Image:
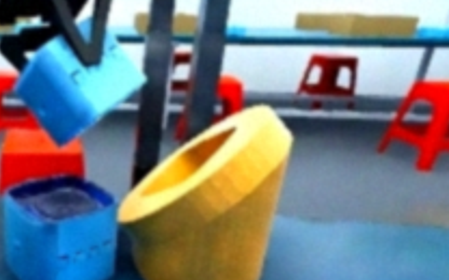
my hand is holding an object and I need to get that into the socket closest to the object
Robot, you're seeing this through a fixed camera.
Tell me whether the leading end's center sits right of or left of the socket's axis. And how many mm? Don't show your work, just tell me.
Left, 26.7 mm
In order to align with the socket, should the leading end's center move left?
No
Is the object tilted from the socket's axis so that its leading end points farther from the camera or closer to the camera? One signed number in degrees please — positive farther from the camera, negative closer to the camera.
-1
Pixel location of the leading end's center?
(102, 116)
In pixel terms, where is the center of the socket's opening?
(185, 163)
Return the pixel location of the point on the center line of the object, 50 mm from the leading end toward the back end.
(64, 67)
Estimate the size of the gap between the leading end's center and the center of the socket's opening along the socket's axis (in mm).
72.7 mm
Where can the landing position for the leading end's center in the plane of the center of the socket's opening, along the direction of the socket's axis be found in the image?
(159, 185)
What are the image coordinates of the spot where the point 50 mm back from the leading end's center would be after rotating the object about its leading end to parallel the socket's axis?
(62, 68)
